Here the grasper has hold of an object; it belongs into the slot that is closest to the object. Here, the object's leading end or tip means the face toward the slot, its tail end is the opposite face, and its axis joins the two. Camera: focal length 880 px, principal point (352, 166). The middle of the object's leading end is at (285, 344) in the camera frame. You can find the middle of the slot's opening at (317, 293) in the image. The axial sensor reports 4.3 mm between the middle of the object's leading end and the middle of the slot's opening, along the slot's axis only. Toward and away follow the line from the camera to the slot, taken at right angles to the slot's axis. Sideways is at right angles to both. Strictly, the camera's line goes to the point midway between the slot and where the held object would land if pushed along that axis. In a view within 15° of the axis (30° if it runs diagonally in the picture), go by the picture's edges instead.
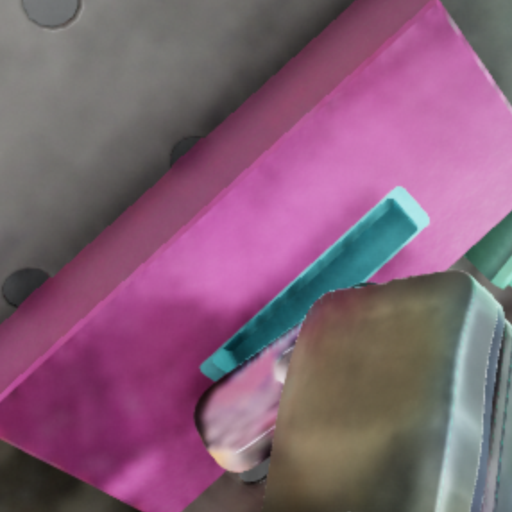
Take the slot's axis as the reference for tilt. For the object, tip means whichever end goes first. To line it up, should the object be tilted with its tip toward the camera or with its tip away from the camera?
Tilt it 2° with its tip toward the camera.
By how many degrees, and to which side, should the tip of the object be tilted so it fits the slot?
3° to the right
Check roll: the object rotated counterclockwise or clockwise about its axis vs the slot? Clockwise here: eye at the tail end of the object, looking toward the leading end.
Clockwise
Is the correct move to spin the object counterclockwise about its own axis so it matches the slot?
Yes
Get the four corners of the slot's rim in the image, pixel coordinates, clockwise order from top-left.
(209, 360), (390, 195), (420, 228), (246, 386)
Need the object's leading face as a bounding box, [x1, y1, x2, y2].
[189, 273, 375, 417]
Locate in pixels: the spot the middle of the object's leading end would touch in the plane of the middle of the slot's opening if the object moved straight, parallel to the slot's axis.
(273, 324)
